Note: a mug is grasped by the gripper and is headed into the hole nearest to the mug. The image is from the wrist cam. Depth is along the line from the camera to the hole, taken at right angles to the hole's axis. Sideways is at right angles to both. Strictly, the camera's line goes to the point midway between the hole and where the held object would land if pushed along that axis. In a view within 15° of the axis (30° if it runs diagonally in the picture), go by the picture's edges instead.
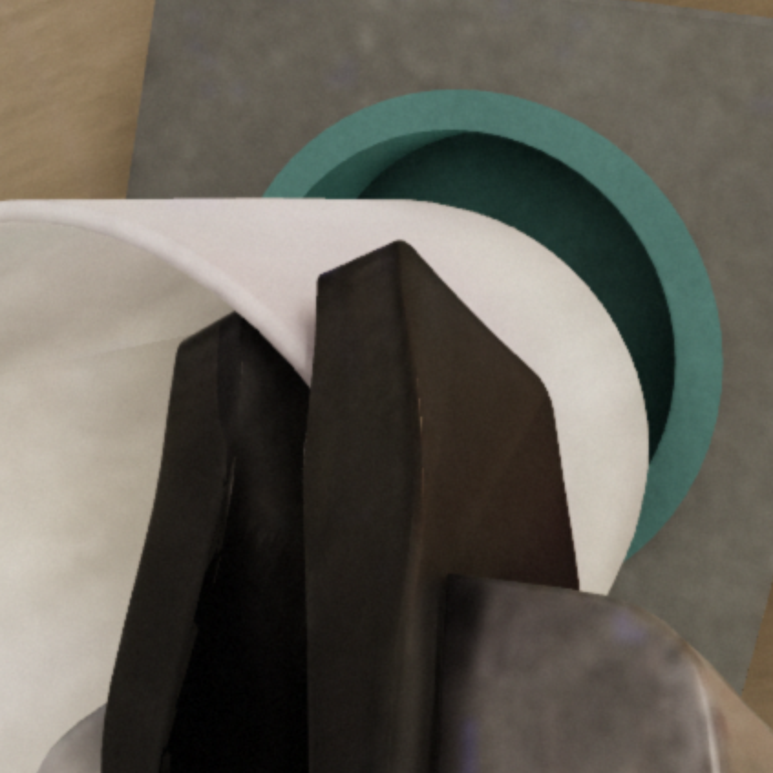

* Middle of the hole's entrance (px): [441, 351]
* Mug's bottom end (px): [416, 425]
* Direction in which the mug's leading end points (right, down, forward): [0.53, -0.07, 0.85]
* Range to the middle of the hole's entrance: 17.7 cm
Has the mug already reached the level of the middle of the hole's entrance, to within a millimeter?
No
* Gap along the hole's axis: 14.8 mm
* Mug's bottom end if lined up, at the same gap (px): [405, 368]
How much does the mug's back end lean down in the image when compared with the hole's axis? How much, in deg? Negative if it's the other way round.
0.2
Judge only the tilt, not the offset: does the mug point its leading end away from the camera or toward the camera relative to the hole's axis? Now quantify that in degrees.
0.1° away
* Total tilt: 0.2°
